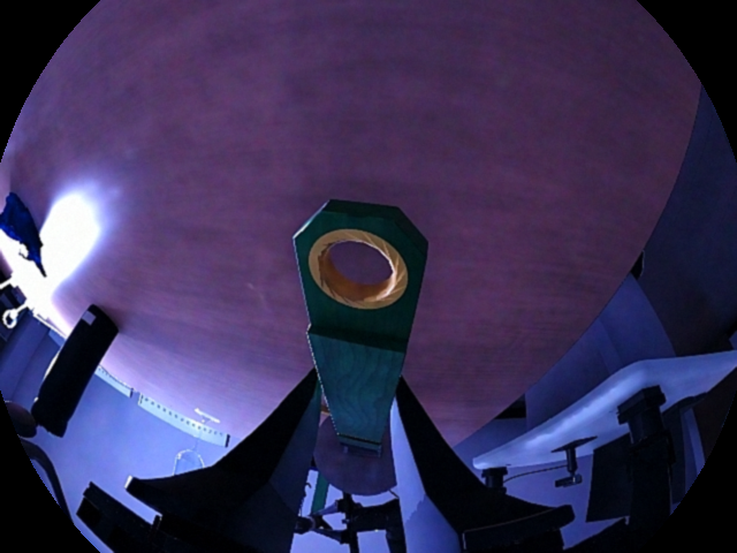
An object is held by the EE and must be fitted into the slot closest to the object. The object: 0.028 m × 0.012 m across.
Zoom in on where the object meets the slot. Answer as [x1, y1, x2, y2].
[300, 370, 420, 490]
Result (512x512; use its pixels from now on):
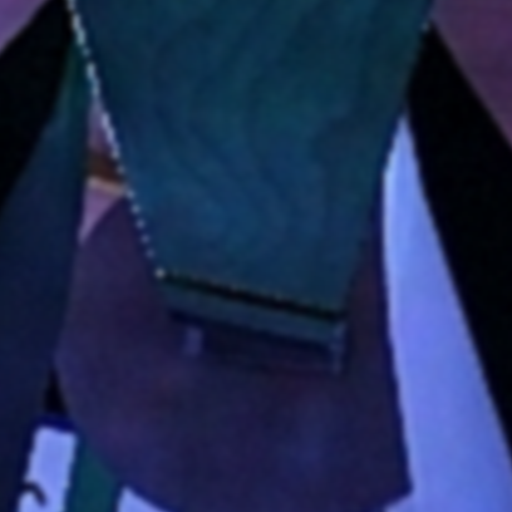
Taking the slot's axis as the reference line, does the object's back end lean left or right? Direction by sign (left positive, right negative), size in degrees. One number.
-6
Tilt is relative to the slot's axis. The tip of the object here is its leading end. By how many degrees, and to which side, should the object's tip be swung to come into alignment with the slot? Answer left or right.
6 degrees, right
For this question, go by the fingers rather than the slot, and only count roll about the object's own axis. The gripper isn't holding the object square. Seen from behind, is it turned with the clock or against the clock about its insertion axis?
It's turned with the clock.
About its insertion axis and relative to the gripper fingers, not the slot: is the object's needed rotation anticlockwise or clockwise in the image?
anticlockwise
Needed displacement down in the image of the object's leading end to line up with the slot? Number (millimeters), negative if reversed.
0.7
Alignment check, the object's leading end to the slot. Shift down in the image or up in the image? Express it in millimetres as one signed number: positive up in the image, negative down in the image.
-0.7
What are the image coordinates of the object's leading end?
(257, 310)
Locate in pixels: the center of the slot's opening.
(265, 331)
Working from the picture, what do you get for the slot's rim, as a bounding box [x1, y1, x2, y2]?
[183, 289, 347, 372]
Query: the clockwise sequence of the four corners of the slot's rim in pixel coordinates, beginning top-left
(194, 289), (347, 306), (339, 372), (183, 353)
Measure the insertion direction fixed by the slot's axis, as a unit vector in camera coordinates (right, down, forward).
[0.08, 0.74, 0.67]
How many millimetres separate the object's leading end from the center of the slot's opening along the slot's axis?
Hard to tell when looking along the axis: roughly 3 to 27 mm. A side view would settle it.
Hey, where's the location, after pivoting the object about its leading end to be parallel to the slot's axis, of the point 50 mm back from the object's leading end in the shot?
(220, 235)
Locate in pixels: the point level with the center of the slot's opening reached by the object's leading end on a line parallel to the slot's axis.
(266, 328)
